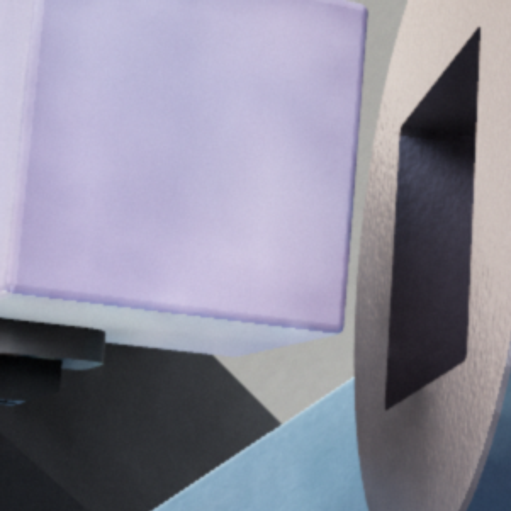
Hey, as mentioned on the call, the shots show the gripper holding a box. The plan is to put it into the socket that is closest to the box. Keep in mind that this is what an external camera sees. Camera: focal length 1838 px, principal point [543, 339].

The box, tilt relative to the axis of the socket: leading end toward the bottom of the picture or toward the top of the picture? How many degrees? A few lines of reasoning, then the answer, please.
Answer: Leading end at [301, 191]
30 mm back along its center line: [121, 163]
If it were straight, that would be at [115, 169]
The difference has a component of 6.3 px toward the top of the picture
At about 6.34 px/mm, that's 6.3 / 6.34 = 1.0 mm
Its tail end leans asin(1.0 / 30) = 2° that way, so its leading end points toward the bottom of the picture
Answer: 2 degrees down
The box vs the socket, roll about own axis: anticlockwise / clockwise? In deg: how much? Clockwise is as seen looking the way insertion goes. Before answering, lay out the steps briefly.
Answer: Across its leading end, its midline runs from [288, 347] to [313, 39]
Matched to the socket, that would run from [293, 345] to [308, 43]
So it's rolled about 5° clockwise
Answer: 5 degrees clockwise
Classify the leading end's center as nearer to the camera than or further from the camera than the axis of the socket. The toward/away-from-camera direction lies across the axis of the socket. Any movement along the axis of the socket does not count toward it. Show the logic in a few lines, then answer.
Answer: Leading end at [301, 191], socket at [429, 229]
Gap along the axis ≈ 21.2 mm
Pushed straight in, it lands at [426, 207]
Its miss has a component of 6.1 px further from the camera
Scale that way ≈ 1.42 px/mm
Offset = 6.1 / 1.42 = 4.3 mm
Answer: Further
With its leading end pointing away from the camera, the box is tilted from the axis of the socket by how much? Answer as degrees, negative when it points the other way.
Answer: 9
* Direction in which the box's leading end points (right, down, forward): [0.88, 0.11, 0.46]
